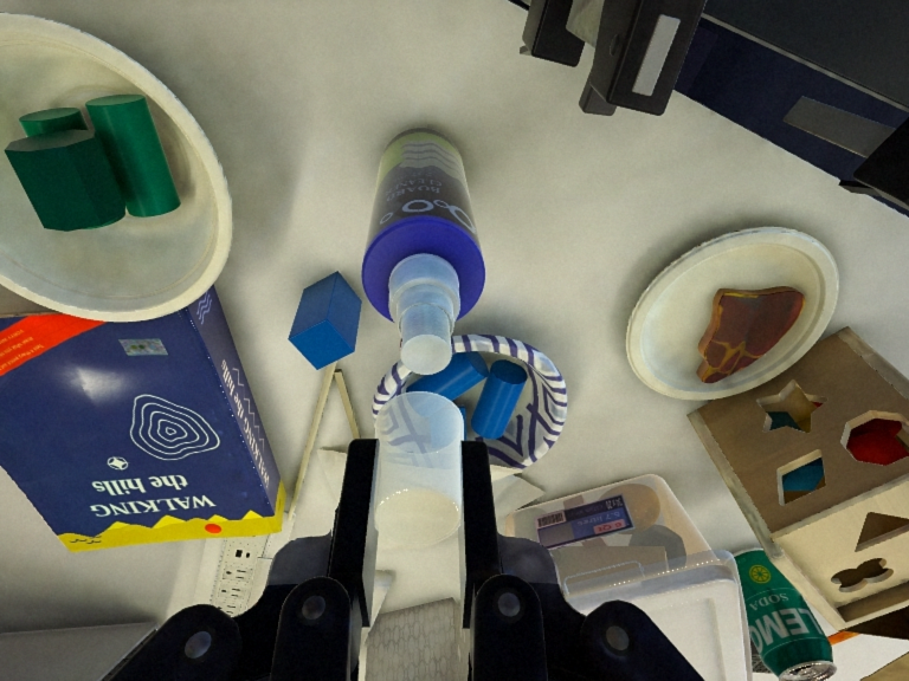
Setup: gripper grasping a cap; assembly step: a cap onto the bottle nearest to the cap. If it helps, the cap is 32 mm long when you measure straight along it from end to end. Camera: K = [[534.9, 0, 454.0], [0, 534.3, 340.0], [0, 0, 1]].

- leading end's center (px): (419, 424)
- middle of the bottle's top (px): (426, 355)
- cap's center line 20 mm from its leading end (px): (418, 480)
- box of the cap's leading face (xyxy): [375, 390, 463, 455]
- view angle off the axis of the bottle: 38 deg
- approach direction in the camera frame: [-0.05, -0.59, 0.81]
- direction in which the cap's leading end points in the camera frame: [-0.04, -0.57, 0.82]
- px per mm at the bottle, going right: 3.0
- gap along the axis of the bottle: 33 mm
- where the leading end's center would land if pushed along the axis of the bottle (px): (419, 352)
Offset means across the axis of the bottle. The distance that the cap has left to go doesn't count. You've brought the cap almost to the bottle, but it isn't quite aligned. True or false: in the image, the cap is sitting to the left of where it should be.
True
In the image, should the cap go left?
No
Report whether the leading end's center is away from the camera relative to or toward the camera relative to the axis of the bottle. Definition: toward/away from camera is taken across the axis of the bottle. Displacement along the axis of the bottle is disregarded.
toward
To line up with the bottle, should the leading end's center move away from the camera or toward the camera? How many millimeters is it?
2 mm away
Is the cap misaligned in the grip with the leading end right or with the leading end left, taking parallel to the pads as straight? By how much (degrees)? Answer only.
0 deg
